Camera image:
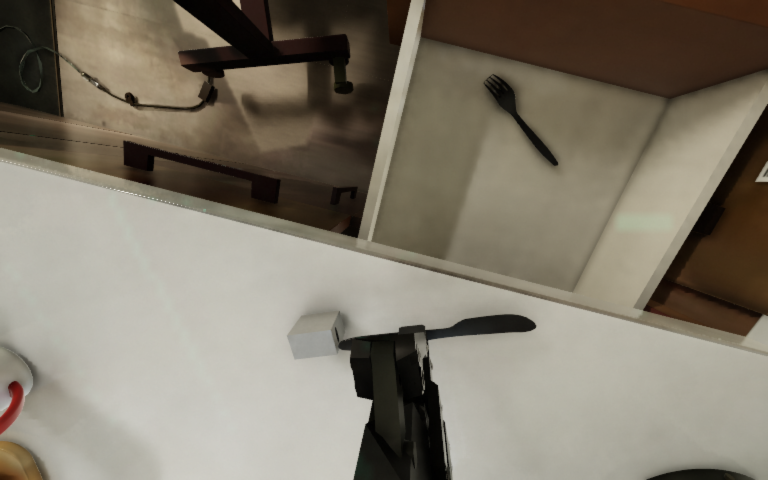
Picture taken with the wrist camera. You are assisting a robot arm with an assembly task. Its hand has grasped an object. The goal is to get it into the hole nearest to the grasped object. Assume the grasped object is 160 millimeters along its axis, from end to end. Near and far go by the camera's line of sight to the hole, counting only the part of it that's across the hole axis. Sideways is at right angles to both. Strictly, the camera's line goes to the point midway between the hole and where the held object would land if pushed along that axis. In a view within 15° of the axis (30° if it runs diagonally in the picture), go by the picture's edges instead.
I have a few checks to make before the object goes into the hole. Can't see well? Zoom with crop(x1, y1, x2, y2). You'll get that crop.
crop(300, 290, 400, 390)
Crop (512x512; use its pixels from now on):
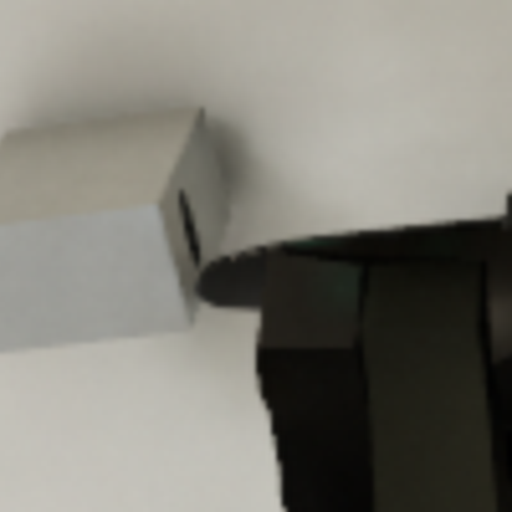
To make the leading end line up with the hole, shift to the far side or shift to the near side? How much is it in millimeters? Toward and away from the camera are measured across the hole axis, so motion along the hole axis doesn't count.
Unclear from this view: probably between 1 mm to the near side and 10 mm to the far side. A closer look or another angle would help.
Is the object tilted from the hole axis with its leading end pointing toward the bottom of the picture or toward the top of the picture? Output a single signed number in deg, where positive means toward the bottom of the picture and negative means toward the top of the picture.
1
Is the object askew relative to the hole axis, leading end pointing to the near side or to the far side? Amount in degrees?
0 degrees
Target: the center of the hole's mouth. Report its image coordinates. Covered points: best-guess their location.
(190, 229)
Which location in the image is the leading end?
(197, 287)
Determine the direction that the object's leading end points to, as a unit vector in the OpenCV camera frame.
[-0.98, 0.17, 0.10]
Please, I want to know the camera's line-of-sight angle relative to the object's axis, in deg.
71 degrees
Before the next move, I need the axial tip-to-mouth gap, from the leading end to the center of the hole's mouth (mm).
3 mm
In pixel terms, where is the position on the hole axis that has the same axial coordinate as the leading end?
(204, 227)
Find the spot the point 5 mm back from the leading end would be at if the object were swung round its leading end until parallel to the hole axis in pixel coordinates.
(226, 283)
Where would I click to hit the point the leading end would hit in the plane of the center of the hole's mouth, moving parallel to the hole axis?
(182, 289)
